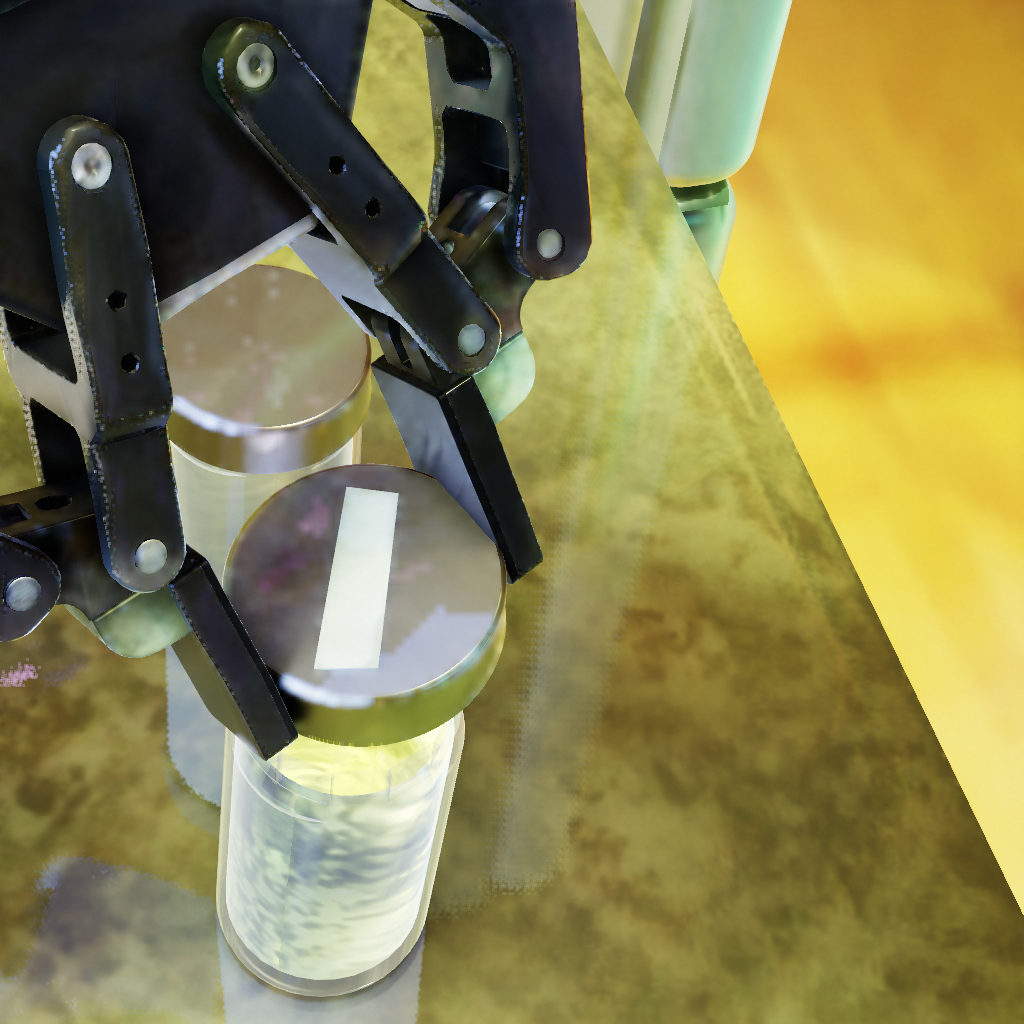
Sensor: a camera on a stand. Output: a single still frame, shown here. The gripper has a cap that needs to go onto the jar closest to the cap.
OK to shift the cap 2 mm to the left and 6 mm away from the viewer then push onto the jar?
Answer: Not yet. Swing the cap's top 5° to the right and 4° away from the viewer, pivoting on its bottom. Then make that move, and slide it straight on.
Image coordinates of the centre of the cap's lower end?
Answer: (365, 622)
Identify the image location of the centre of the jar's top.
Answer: (350, 681)
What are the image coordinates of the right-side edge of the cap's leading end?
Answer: (506, 627)
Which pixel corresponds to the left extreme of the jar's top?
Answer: (236, 673)
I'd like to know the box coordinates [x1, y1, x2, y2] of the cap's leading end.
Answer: [223, 505, 505, 747]
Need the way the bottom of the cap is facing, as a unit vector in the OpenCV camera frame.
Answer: [-0.02, 0.56, 0.83]
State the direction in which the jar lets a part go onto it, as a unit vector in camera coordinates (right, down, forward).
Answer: [-0.10, 0.61, 0.79]
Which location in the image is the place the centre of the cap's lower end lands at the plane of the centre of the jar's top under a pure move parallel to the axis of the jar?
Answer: (357, 713)
